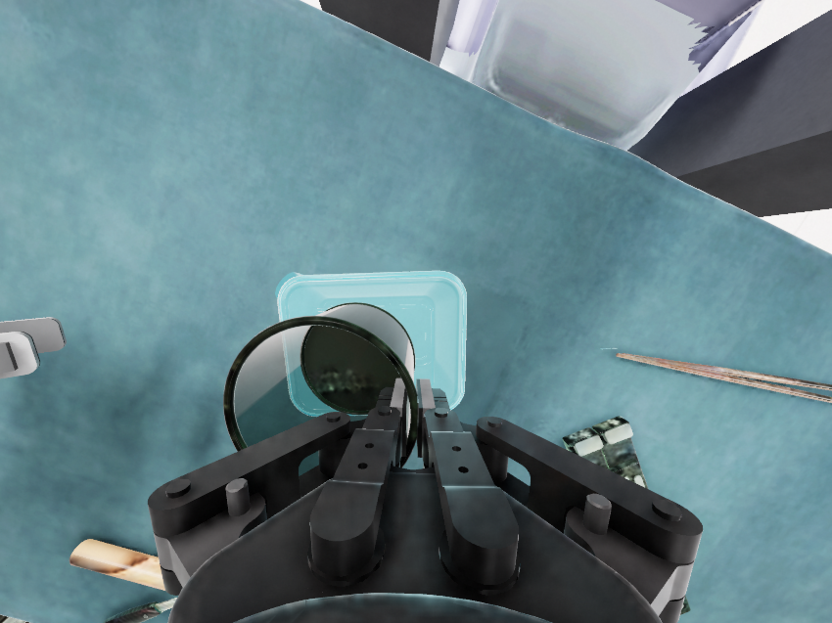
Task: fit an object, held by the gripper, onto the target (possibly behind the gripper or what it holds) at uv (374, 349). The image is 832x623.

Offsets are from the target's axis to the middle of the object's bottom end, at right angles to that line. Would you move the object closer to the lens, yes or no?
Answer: Yes
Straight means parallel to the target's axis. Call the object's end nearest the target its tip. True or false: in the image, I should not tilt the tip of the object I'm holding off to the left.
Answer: False
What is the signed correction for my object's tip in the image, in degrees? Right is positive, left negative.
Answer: -4°
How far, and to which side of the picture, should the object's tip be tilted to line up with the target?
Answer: 4° to the left
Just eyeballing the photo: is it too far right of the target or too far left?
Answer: It's too far left.
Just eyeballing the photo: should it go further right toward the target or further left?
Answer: It should go further right.
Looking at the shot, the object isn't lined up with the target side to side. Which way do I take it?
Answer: Right
